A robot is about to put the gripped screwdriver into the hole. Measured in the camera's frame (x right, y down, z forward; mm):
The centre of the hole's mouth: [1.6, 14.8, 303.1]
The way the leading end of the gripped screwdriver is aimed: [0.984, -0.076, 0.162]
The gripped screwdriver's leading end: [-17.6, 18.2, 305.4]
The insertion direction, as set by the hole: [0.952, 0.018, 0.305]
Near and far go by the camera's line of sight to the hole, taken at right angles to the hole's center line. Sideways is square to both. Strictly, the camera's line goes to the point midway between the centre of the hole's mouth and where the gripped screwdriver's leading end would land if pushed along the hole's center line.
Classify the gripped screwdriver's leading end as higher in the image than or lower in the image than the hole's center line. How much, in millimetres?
3.3 mm lower
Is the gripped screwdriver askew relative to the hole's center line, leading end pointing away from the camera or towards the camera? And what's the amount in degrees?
9° towards
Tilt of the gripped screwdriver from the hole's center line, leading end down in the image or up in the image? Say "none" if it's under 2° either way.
Up
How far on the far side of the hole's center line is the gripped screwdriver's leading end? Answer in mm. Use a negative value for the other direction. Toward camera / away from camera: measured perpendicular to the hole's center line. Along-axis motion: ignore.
8.2
